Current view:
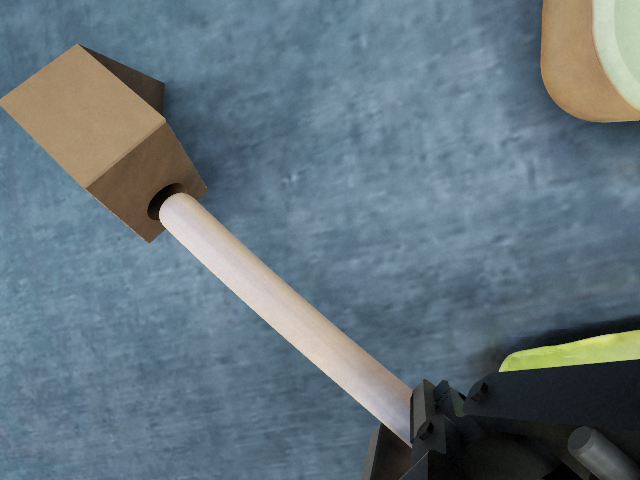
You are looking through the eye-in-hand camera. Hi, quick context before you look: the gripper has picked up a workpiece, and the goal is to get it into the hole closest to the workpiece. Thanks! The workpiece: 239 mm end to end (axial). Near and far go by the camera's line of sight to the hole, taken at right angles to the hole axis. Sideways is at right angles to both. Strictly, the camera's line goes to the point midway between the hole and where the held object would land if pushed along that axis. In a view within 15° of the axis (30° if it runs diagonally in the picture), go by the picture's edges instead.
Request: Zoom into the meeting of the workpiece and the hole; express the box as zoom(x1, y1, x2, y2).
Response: zoom(110, 140, 290, 320)
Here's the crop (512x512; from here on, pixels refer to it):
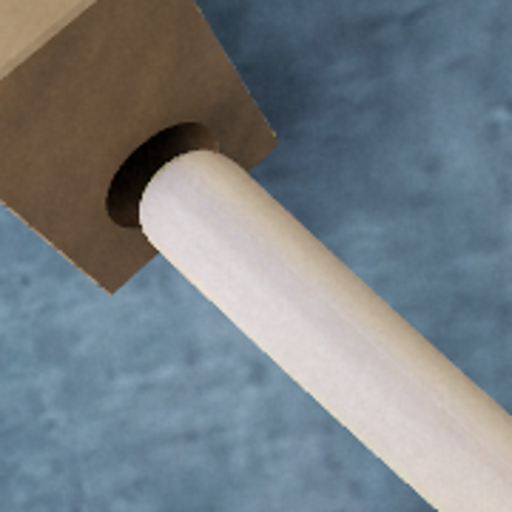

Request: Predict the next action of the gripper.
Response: Swing the workpiece's tail end 9° toward the camera, pivoting on its leading end. Then guide it straight in.
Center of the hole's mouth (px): (164, 176)
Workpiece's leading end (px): (170, 181)
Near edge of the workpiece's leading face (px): (154, 165)
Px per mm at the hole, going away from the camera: 4.3
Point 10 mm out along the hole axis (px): (212, 221)
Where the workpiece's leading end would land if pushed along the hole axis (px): (163, 175)
